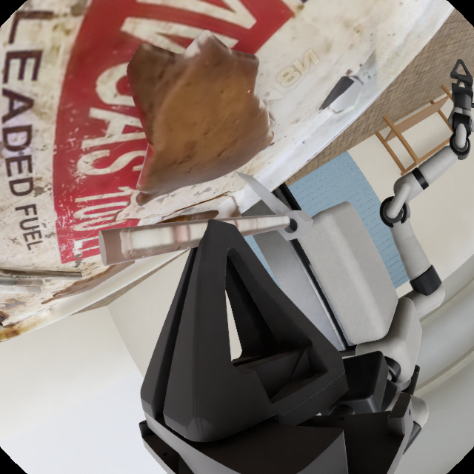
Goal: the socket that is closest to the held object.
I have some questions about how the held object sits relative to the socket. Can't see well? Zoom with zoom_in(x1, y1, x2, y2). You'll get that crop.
zoom_in(220, 160, 320, 260)
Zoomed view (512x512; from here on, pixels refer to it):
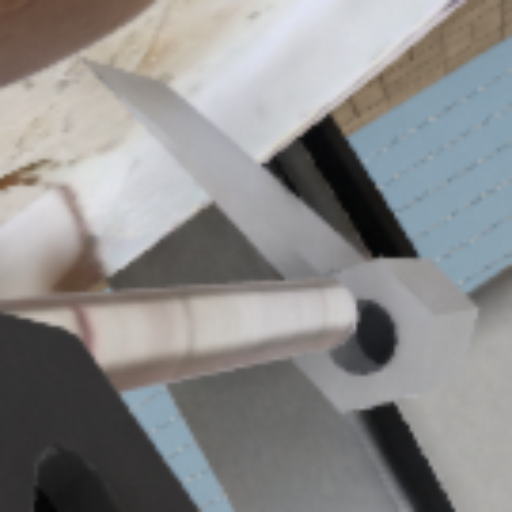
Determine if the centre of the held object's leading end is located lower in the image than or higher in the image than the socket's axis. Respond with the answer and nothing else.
Higher
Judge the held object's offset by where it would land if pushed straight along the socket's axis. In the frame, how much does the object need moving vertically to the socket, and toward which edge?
3.6 mm, toward the bottom edge
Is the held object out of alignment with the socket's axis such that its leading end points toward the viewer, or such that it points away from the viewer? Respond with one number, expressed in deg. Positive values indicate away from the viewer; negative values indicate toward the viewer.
-13
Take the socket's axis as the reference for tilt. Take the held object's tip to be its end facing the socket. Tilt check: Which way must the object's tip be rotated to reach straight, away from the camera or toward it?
The tip must be rotated 13° away from the camera.
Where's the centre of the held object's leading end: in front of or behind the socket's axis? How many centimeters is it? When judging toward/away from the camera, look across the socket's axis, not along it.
Behind, 0.19 cm
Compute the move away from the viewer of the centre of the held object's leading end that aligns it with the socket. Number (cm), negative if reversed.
-0.19
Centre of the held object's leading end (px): (330, 312)
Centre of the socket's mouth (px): (360, 336)
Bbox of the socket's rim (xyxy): [324, 298, 396, 375]
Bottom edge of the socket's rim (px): (366, 375)
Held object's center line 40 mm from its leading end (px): (118, 342)
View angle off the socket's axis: 17 deg
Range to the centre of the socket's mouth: 14.6 cm
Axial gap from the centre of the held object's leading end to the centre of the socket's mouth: 0.45 cm
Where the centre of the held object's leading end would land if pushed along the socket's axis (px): (341, 311)
